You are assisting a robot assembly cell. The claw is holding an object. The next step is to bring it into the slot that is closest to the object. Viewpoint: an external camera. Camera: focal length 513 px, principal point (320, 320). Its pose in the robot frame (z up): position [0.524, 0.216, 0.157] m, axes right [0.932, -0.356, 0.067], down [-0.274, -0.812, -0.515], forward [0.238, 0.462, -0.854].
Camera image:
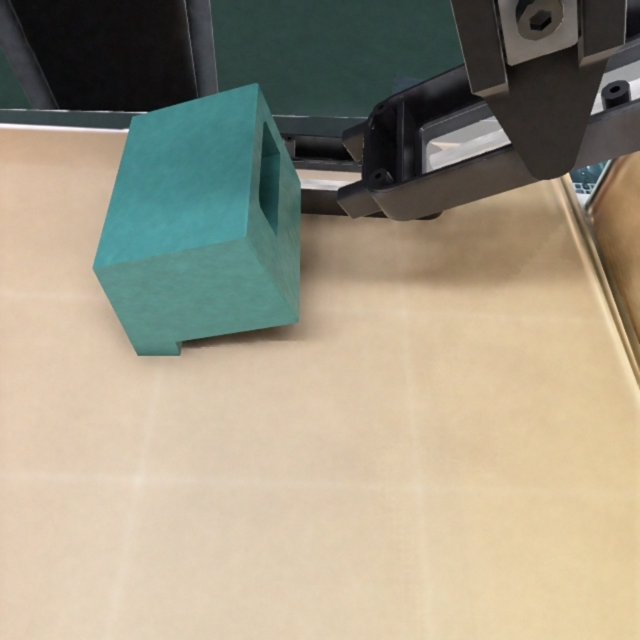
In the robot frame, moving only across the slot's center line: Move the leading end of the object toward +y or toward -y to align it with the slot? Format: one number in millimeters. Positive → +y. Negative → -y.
+4.8
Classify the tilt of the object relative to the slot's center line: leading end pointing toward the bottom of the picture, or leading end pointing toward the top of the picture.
Down
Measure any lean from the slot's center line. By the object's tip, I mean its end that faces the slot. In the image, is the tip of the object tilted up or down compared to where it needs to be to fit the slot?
down
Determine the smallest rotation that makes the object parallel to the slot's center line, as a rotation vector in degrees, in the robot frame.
[4, 16, 6]
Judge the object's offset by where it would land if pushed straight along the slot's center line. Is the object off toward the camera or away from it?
toward
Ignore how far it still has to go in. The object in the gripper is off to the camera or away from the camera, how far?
To the camera, 3.2 mm.
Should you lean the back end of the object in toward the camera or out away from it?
away
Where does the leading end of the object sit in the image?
(346, 174)
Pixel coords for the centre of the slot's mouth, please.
(270, 176)
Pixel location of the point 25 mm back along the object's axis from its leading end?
(439, 139)
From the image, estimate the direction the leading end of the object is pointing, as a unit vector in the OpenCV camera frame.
[-0.84, 0.19, 0.50]
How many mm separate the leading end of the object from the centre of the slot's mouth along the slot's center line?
20.9 mm
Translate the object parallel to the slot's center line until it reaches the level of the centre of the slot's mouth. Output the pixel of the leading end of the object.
(270, 191)
